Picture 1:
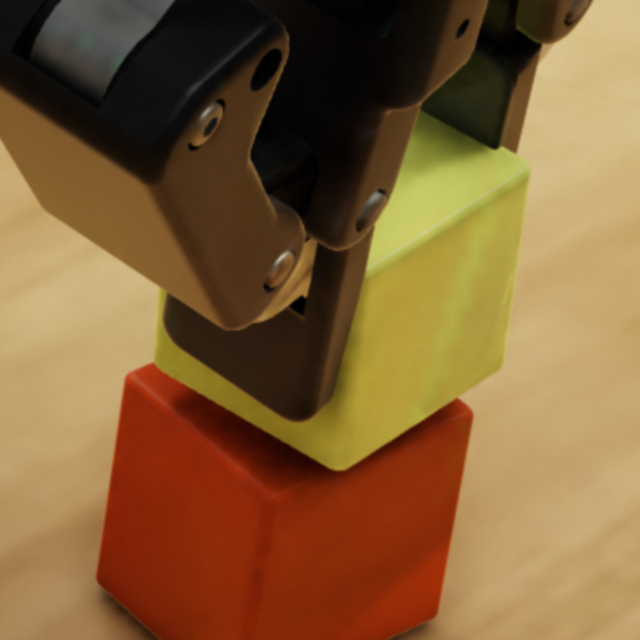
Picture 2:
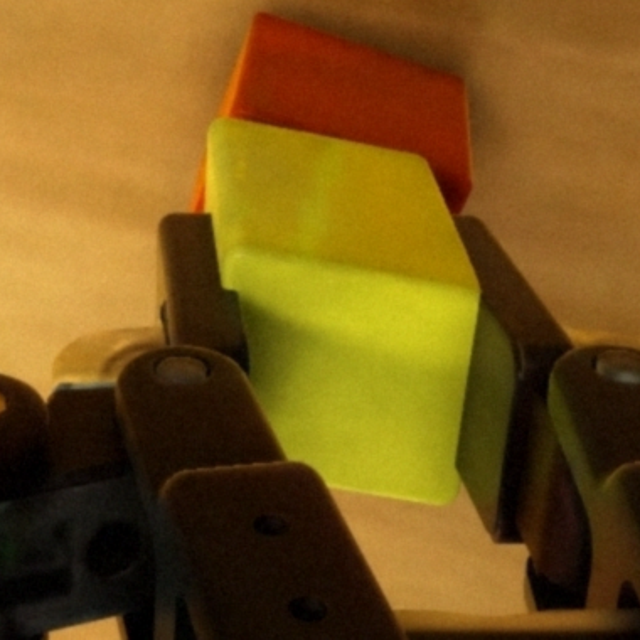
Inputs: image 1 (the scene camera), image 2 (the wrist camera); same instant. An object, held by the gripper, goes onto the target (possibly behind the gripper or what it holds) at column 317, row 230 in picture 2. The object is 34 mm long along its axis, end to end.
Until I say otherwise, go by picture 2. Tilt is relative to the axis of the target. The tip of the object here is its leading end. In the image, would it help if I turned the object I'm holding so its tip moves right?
Yes
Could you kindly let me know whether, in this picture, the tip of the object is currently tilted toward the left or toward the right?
The tip is tilted toward the left.
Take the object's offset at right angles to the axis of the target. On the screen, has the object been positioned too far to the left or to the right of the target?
It has been positioned too far to the left.
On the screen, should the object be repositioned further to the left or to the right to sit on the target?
It should be repositioned further to the right.
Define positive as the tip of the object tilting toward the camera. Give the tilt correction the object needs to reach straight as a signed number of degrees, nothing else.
3
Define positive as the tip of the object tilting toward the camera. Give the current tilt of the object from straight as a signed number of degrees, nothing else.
-3
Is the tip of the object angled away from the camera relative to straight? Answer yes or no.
yes
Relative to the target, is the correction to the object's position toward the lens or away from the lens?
Away from the lens
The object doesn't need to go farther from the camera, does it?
Yes, it does.
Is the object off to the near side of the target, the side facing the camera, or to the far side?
near
